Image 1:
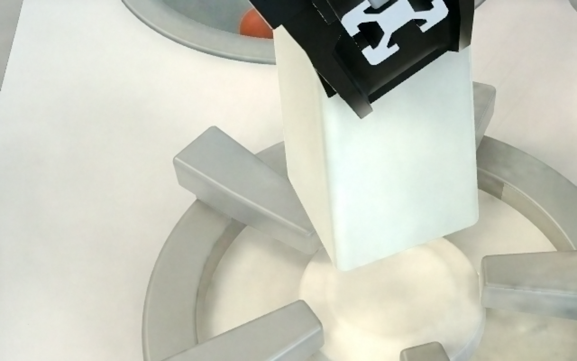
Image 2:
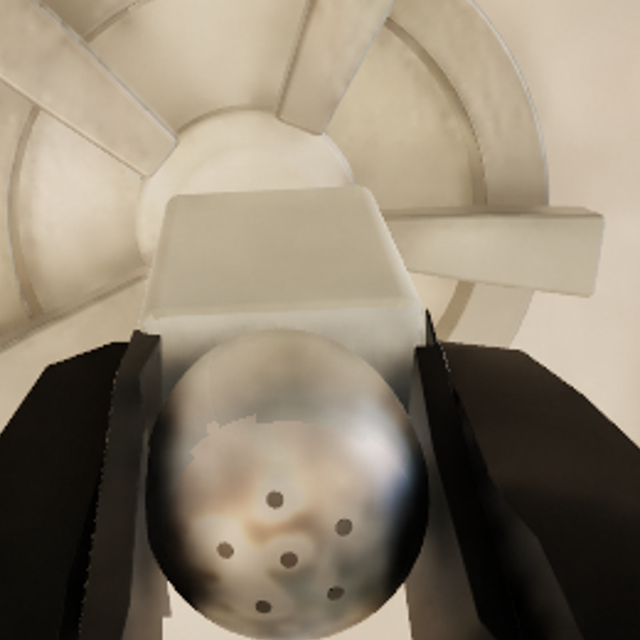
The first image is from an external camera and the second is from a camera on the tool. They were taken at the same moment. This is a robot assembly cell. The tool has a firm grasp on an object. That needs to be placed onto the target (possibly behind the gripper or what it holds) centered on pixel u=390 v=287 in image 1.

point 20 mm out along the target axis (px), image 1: (390, 239)
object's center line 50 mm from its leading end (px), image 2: (284, 419)

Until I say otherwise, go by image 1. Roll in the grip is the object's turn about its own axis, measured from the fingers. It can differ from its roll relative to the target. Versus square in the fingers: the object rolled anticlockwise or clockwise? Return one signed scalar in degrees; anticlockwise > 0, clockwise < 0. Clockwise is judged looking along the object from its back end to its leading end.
2

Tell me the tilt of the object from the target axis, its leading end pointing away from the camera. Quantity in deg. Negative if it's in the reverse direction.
-3

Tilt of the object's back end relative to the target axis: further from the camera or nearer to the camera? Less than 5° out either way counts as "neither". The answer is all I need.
neither
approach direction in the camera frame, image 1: [0.08, 0.65, 0.75]

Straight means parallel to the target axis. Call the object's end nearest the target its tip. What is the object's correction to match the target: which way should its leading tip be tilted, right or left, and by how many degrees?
Left, 3 degrees

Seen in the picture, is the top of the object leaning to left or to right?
left
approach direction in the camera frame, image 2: [-0.04, -0.20, 0.98]
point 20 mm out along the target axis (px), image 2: (258, 247)
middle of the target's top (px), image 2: (251, 227)

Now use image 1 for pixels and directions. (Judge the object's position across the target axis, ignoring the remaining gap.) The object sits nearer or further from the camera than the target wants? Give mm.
Nearer, 2.1 mm.
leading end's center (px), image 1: (379, 197)
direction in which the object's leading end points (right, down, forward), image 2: [0.02, -0.22, 0.97]
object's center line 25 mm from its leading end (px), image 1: (373, 114)
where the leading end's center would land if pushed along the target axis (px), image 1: (380, 293)
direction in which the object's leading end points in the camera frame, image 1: [0.12, 0.69, 0.71]
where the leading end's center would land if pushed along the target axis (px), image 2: (256, 241)
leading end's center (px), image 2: (272, 289)

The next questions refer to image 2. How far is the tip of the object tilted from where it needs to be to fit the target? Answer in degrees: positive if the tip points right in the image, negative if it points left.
+4°

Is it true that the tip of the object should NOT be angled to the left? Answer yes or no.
no

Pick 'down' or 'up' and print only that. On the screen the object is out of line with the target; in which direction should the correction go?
up
